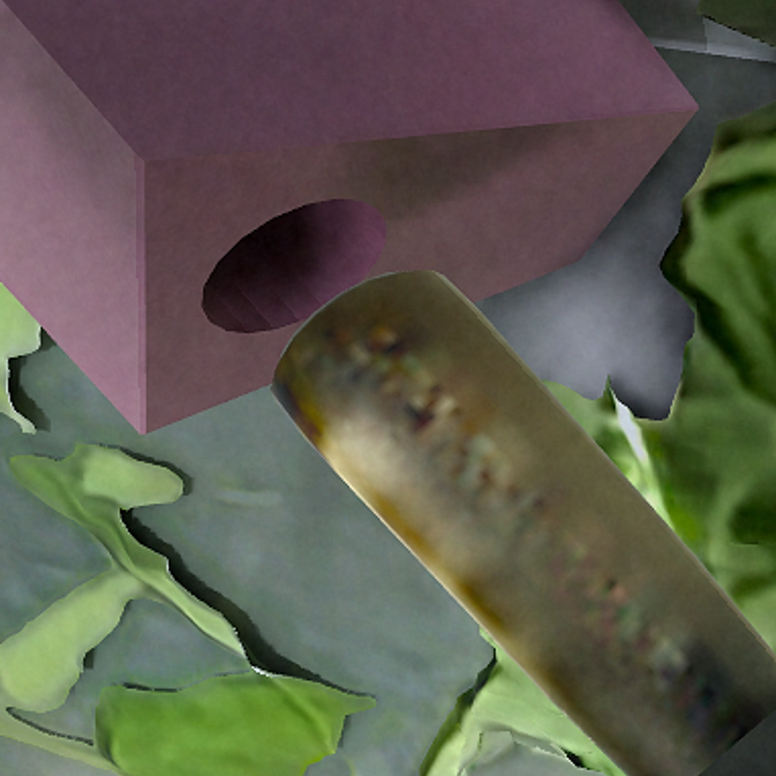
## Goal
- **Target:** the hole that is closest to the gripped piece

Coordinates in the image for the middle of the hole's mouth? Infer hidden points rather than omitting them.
[303, 270]

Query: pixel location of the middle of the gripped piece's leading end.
[355, 327]

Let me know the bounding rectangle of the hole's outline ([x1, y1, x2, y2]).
[201, 198, 386, 332]

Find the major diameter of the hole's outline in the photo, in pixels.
202

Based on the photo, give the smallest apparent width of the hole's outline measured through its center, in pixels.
103

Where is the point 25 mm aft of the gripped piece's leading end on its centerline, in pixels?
[492, 478]

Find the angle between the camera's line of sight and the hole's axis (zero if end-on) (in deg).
63

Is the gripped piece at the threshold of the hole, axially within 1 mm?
no

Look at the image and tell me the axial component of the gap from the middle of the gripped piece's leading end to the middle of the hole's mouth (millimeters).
15.1

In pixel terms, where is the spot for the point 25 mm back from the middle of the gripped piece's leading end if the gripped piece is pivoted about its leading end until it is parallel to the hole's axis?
[487, 482]

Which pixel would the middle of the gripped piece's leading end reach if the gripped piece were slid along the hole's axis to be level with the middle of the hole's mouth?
[272, 230]

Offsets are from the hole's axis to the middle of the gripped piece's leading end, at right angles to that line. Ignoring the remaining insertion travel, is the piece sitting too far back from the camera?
No.

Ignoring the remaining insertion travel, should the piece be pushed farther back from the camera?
Yes.

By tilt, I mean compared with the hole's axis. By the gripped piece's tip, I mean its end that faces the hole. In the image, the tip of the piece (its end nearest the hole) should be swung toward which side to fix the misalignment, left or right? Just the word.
right
